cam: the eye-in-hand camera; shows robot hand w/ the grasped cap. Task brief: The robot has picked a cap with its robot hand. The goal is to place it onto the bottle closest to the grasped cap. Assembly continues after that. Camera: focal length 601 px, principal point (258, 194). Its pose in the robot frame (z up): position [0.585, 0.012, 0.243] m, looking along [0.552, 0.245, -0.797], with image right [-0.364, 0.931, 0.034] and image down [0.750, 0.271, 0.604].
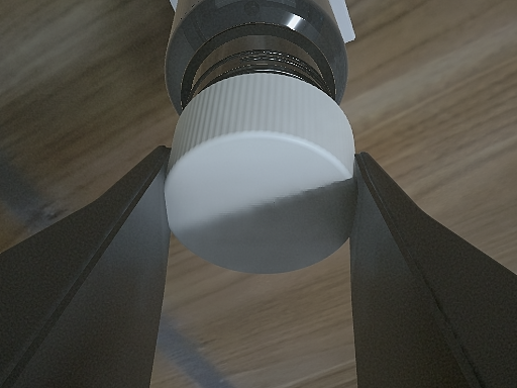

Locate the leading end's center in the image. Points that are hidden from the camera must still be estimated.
(263, 149)
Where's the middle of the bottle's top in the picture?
(261, 138)
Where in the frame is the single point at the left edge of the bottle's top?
(183, 144)
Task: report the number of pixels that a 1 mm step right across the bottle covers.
4.7
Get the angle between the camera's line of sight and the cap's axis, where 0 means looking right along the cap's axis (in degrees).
39°
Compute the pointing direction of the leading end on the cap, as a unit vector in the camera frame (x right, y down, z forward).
[0.04, -0.69, 0.72]
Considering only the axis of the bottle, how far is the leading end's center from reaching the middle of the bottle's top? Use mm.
4.7 mm
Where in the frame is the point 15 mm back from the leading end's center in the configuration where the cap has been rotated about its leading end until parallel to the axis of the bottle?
(266, 193)
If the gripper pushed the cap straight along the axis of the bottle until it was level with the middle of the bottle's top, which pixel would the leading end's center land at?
(262, 137)
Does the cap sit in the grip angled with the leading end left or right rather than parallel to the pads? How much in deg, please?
0°
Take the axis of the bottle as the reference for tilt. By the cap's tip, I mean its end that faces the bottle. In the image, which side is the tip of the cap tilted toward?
Right
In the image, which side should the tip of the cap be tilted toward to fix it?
Left
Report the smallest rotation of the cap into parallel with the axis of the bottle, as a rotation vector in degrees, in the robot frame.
[-2, -8, 0]
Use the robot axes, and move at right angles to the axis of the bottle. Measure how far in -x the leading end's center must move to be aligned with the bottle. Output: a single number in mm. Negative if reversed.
-0.2
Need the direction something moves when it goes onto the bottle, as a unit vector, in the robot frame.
[0.00, 0.00, -1.00]
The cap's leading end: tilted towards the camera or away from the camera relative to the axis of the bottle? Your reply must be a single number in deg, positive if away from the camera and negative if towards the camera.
-6
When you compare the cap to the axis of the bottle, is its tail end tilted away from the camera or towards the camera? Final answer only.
Away
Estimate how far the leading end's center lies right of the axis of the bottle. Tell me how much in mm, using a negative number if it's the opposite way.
+0.3
